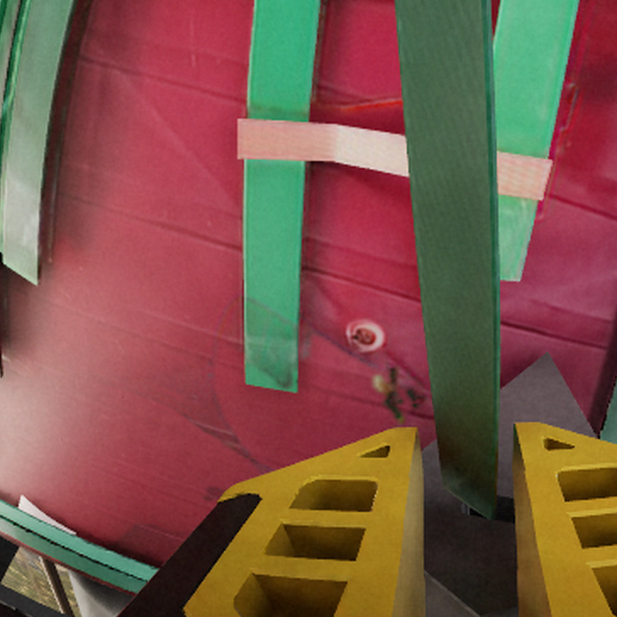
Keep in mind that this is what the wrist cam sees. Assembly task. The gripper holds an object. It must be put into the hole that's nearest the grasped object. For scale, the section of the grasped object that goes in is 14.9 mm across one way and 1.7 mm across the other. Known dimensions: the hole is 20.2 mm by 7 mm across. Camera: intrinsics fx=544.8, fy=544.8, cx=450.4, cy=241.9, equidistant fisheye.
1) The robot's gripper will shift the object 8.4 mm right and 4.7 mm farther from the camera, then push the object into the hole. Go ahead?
Not yet. Tilt the object's tail end 4° right and 5° farther from the camera, pivoting on its leading end. Twist it 31° counterclockwise, as seen from its tail end. Then make that move, and slide it straight in.
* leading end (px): (468,503)
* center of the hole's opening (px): (509,509)
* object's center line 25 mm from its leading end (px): (460,418)
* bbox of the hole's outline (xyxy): [461, 490, 557, 528]
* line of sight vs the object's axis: 35°
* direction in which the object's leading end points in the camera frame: [0.07, 0.88, 0.47]
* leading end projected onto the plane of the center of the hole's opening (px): (467,524)
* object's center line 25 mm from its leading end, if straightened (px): (472,409)
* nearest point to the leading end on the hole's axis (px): (512,488)
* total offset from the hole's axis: 9.6 mm
